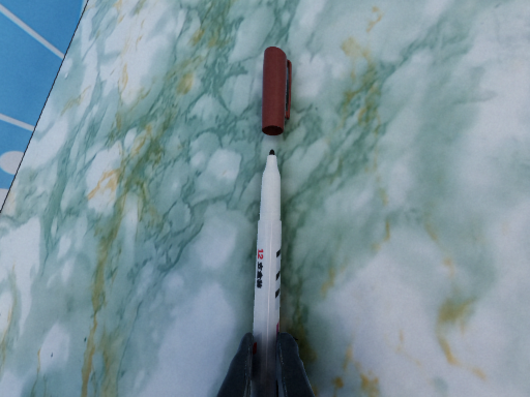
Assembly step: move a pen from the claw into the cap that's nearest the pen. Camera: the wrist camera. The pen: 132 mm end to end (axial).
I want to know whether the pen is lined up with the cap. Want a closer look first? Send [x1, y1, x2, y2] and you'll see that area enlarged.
[210, 110, 330, 230]
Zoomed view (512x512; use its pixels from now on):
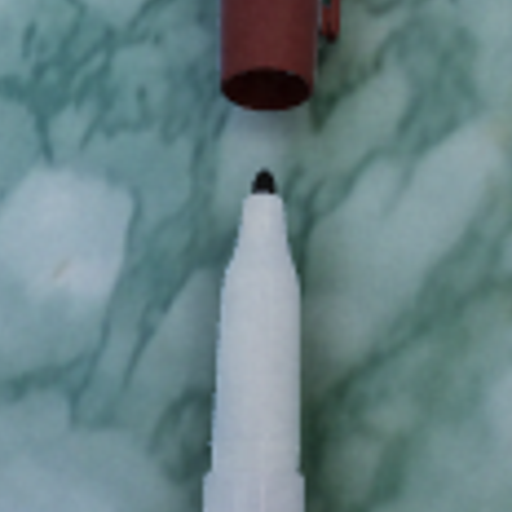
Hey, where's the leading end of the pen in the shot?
[264, 169]
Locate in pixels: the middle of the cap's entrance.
[266, 91]
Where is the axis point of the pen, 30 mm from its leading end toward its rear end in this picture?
[255, 448]
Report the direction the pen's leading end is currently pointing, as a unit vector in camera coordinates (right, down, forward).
[0.04, -0.98, 0.18]
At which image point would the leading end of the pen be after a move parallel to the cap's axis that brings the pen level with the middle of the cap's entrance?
[268, 81]
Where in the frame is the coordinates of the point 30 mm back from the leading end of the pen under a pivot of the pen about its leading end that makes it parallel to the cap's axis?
[254, 448]
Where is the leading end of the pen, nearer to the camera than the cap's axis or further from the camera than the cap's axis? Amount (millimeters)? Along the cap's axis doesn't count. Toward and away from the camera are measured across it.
nearer, 2.1 mm
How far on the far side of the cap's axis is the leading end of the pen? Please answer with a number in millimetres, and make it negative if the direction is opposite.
-2.1
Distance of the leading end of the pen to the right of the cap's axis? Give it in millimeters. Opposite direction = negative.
0.1
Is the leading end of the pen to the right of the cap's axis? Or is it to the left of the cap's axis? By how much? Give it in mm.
right, 0.1 mm
